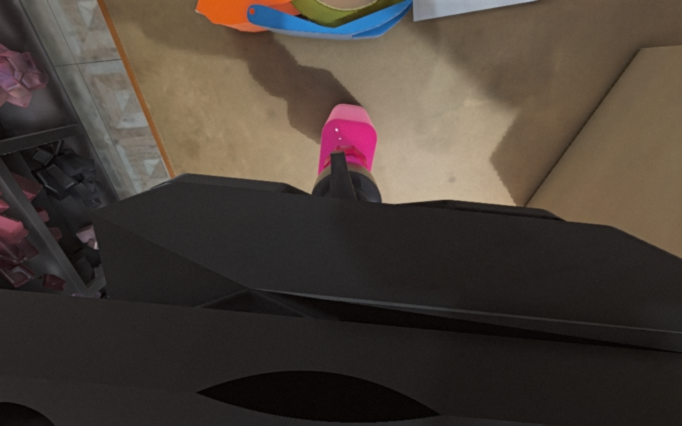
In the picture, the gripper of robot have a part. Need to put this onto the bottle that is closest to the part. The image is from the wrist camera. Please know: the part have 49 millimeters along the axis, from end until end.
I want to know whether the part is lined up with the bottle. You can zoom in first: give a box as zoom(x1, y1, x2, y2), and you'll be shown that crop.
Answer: zoom(290, 100, 410, 220)
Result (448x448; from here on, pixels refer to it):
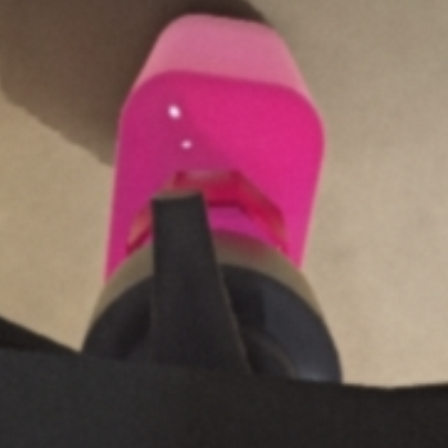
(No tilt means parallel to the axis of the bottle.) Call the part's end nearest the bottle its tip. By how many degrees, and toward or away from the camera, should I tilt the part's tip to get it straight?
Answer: 6 degrees, toward the camera.
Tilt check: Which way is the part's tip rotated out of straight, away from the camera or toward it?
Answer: The tip is rotated 6° away from the camera.
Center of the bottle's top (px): (208, 278)
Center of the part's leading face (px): (207, 345)
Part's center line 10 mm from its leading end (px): (207, 367)
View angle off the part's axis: 18 degrees
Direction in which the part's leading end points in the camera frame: [0.00, -0.38, 0.93]
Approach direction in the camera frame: [0.03, -0.47, 0.88]
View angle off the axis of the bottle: 20 degrees
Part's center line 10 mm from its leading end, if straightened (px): (205, 374)
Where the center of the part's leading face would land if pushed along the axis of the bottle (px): (209, 278)
